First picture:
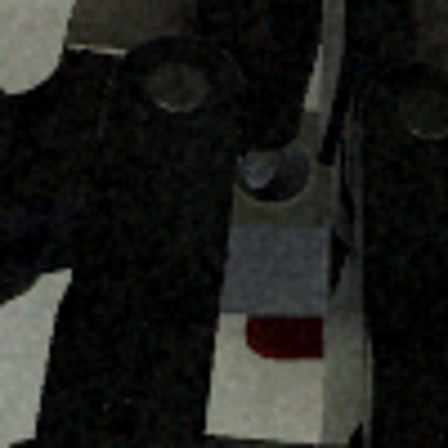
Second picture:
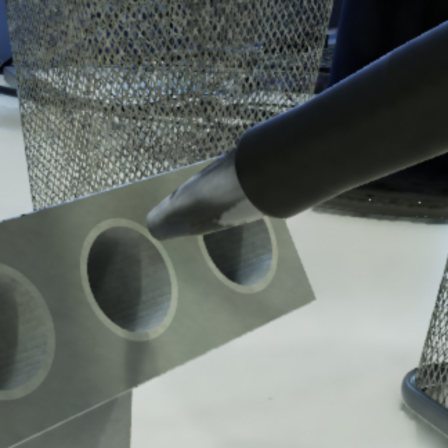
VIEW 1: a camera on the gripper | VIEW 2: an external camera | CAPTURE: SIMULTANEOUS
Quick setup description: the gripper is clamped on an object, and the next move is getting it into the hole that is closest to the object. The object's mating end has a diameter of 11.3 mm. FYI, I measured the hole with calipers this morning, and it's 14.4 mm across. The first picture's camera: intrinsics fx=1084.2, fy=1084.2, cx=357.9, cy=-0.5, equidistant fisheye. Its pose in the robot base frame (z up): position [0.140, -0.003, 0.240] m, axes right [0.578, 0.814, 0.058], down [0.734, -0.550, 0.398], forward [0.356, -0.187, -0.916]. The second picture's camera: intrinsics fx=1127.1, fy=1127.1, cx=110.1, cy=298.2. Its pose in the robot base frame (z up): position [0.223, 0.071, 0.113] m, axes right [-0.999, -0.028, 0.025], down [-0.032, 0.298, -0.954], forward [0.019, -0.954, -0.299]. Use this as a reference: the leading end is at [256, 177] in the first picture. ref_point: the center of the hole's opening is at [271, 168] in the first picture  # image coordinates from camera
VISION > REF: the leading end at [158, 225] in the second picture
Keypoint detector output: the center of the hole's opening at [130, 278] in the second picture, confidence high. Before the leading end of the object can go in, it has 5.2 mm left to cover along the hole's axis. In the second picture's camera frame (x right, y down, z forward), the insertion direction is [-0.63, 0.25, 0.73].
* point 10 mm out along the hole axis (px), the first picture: [276, 140]
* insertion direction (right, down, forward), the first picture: [-0.15, 0.61, 0.78]
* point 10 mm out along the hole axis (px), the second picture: [182, 257]
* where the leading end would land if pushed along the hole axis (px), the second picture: [132, 237]
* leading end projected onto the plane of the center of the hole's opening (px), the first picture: [254, 191]
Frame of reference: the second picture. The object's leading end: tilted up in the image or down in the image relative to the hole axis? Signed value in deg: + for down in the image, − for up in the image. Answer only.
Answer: 1
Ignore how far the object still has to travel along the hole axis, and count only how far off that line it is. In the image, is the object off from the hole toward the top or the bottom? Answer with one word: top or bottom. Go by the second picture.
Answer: top
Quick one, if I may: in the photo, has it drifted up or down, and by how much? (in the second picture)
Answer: Up, 4.9 mm
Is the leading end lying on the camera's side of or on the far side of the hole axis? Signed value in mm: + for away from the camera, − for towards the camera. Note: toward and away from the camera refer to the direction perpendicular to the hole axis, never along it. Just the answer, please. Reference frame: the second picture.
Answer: 3.3
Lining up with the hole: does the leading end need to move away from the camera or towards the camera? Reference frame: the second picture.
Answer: towards
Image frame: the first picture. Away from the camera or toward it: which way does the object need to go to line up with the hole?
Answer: away
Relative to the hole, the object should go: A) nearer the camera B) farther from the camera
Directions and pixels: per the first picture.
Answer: B
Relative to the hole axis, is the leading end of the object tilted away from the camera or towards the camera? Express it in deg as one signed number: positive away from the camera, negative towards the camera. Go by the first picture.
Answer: 1
